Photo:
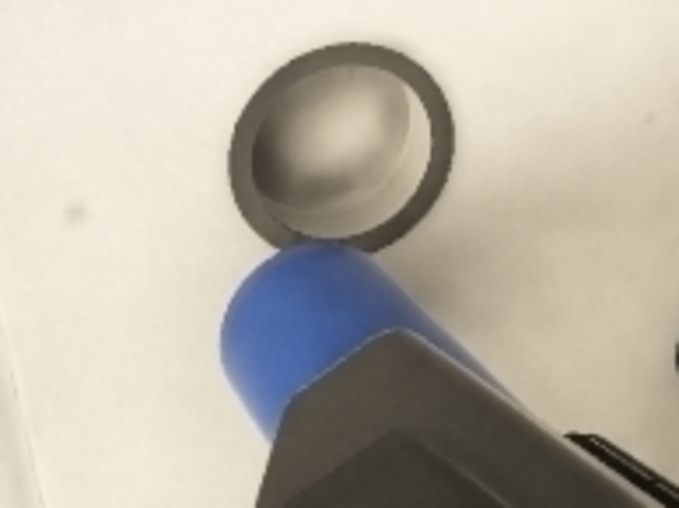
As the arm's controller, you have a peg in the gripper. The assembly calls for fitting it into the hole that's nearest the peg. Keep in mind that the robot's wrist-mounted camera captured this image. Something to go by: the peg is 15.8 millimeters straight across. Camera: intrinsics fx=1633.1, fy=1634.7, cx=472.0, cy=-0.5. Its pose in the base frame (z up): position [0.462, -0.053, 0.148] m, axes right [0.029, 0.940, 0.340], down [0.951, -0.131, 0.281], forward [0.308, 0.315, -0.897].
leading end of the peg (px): (310, 330)
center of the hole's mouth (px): (344, 154)
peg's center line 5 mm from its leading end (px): (329, 353)
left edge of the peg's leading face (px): (217, 348)
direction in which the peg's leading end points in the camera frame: [-0.39, -0.19, 0.90]
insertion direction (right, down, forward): [-0.34, -0.28, 0.90]
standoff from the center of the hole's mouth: 13.8 mm
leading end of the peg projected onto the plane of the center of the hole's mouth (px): (272, 260)
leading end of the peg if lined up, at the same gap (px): (388, 214)

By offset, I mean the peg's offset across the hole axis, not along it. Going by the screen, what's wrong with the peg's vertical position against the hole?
It's low

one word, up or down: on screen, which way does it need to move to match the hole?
up

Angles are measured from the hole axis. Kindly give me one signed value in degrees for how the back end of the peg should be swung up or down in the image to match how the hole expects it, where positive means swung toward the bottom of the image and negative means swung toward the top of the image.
+5°

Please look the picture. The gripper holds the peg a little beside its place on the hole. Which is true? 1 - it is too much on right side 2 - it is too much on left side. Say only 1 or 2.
2

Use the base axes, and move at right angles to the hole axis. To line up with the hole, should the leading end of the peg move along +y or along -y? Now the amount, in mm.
+y, 7.3 mm

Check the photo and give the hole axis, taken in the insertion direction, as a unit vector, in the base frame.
[0.00, 0.00, -1.00]

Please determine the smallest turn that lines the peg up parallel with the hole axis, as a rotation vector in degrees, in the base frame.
[4, 5, 0]
